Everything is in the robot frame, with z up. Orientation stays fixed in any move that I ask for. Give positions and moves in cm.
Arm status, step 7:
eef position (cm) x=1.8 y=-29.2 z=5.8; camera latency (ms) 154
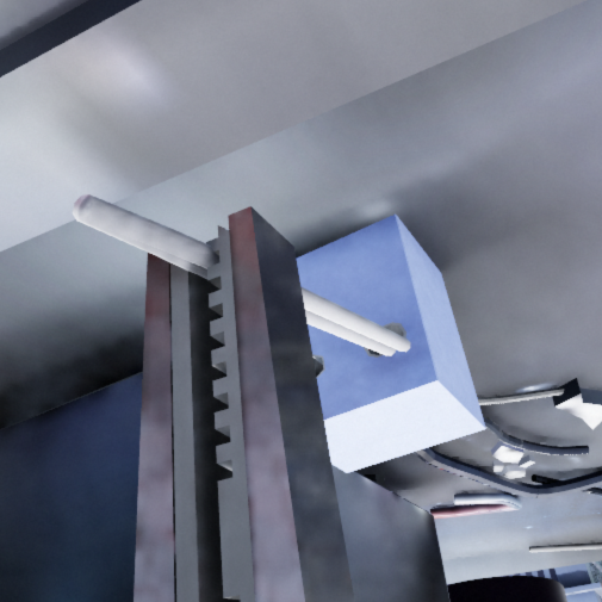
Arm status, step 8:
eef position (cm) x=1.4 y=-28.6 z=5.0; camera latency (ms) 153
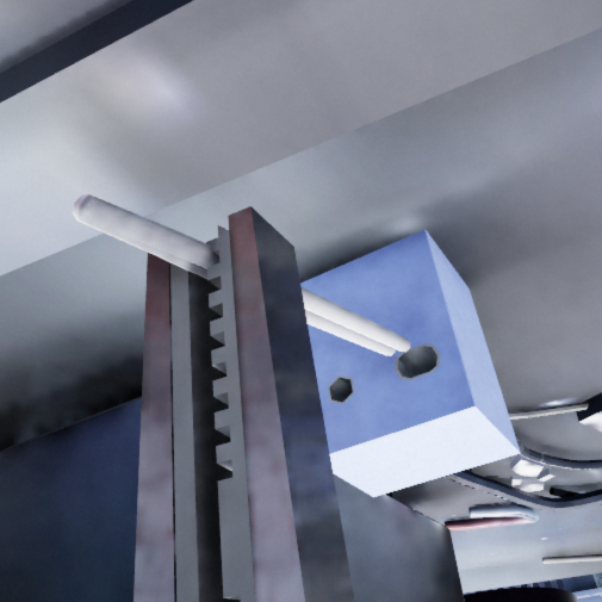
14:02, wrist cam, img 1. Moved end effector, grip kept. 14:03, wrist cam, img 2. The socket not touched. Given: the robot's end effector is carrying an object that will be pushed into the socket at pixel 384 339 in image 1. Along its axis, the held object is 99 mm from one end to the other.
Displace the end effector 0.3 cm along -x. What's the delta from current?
x=-0.3 y=0.0 z=0.0
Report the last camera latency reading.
153 ms
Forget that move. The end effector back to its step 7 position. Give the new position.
x=1.8 y=-29.2 z=5.8
